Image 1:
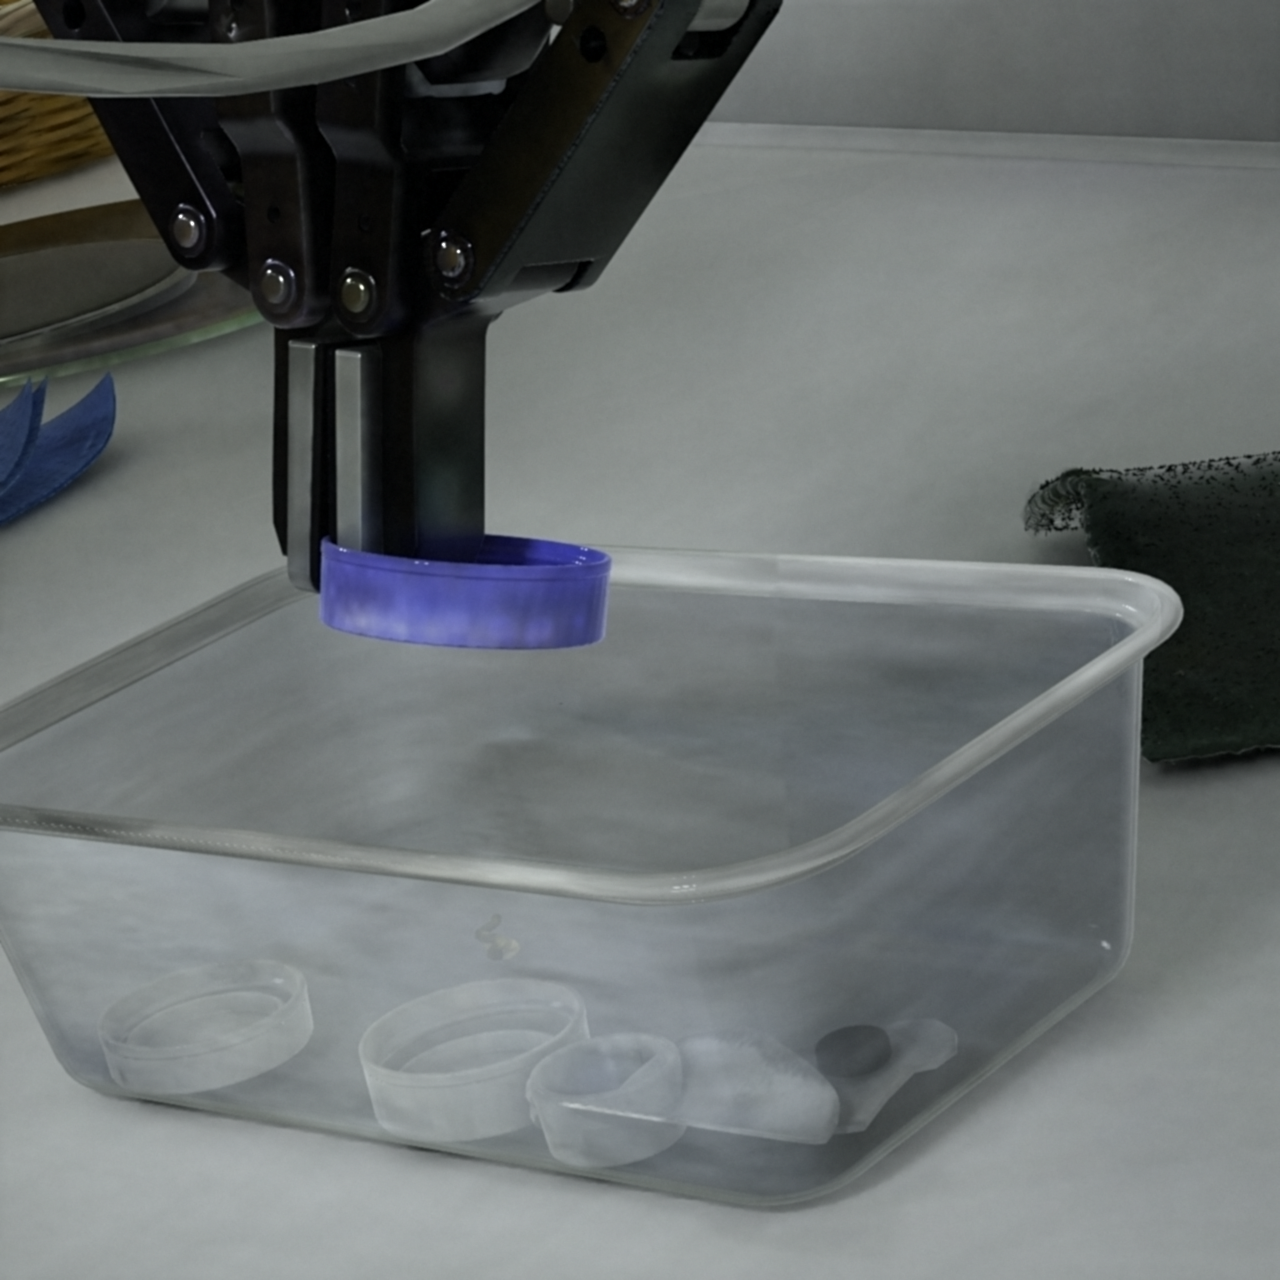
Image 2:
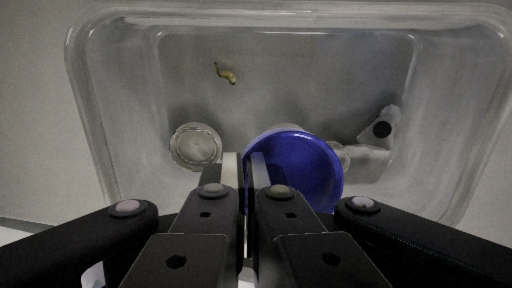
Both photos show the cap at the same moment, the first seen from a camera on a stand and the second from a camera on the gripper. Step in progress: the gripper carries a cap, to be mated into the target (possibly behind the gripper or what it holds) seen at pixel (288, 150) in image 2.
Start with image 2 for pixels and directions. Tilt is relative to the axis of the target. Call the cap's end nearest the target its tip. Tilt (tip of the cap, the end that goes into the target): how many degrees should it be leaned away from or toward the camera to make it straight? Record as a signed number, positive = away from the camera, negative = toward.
-16.3°
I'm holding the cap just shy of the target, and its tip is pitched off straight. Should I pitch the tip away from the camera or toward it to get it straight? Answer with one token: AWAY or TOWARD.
TOWARD
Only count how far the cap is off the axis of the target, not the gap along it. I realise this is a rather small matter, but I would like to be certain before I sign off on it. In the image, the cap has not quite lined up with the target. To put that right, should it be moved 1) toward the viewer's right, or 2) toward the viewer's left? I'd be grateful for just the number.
1
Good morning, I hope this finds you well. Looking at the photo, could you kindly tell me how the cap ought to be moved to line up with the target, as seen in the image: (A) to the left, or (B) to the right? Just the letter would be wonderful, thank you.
B
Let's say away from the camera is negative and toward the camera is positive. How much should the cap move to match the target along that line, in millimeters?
+6 mm
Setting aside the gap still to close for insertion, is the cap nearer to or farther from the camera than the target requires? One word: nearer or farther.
farther
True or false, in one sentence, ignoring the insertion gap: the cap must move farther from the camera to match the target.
False, it must not move farther from the camera.
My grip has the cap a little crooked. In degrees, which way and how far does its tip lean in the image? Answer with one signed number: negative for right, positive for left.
7.7°
